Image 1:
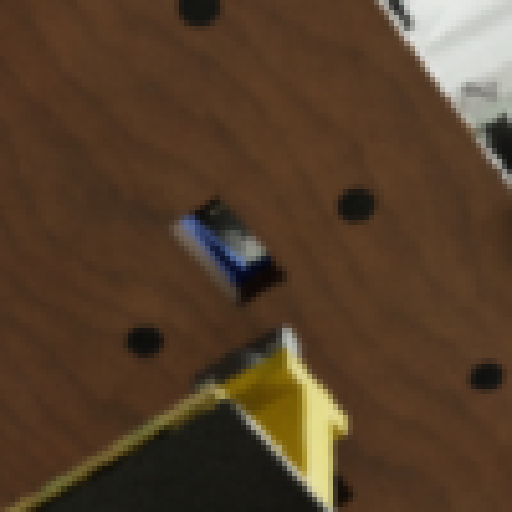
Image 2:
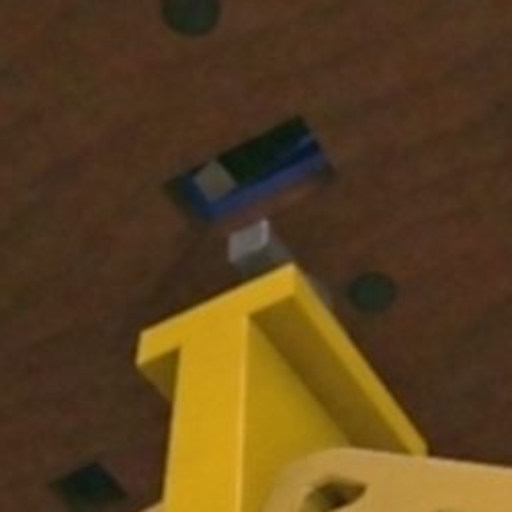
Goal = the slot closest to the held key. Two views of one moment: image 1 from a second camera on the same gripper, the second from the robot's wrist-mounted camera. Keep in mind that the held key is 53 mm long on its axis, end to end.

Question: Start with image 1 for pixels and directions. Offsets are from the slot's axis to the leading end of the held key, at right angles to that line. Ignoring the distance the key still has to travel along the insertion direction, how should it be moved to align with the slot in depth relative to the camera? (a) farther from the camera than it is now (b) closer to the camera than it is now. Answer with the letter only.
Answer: b
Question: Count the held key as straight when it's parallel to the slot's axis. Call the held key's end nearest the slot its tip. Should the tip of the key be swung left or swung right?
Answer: It should be swung left.
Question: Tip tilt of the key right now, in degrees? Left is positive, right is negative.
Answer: -5.1°
